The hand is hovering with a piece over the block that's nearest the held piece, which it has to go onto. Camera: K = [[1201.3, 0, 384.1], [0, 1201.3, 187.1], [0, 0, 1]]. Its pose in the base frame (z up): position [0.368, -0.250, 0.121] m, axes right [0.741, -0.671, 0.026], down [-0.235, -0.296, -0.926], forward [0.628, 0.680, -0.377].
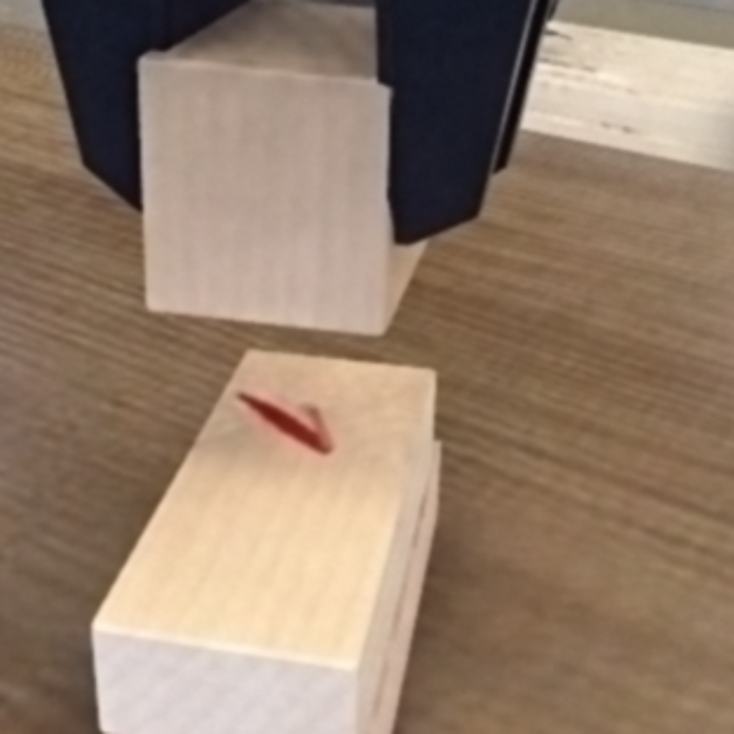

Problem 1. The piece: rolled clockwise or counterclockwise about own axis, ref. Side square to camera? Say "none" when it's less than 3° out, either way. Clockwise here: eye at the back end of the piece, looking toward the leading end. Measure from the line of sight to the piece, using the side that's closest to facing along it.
clockwise
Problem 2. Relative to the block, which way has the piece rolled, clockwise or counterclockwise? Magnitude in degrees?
clockwise, 3°
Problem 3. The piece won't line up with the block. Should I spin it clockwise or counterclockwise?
Spin it 3° counterclockwise.
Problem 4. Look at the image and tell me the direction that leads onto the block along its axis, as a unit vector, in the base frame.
[0.00, 0.00, -1.00]
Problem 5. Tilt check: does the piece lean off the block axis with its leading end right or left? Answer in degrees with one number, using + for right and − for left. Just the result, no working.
0
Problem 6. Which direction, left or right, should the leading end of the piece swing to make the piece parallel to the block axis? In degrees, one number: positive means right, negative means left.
0
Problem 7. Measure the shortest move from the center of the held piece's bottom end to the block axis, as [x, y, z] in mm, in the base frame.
[-7.2, -7.9, 0.0]
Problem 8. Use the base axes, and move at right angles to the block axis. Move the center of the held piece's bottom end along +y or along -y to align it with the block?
-y
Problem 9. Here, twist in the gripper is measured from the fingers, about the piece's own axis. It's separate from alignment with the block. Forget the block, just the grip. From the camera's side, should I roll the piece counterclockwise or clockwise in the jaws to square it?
clockwise
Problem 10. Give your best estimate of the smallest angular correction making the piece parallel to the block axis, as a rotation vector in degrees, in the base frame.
[0, 0, 0]
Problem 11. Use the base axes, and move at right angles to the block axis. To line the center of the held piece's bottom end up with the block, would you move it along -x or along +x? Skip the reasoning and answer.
-x
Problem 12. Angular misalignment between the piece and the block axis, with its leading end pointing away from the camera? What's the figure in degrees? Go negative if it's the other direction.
0
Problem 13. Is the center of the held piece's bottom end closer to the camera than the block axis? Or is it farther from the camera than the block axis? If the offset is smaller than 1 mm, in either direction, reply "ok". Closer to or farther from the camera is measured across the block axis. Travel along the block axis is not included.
farther
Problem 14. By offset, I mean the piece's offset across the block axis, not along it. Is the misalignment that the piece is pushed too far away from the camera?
Yes
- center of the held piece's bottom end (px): (298, 271)
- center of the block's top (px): (292, 474)
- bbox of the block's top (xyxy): [86, 345, 439, 666]
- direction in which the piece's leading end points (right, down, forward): [-0.02, 0.93, 0.38]
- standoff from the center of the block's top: 23.2 mm
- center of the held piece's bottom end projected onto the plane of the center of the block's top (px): (298, 427)
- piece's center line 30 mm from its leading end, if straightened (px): (298, 42)
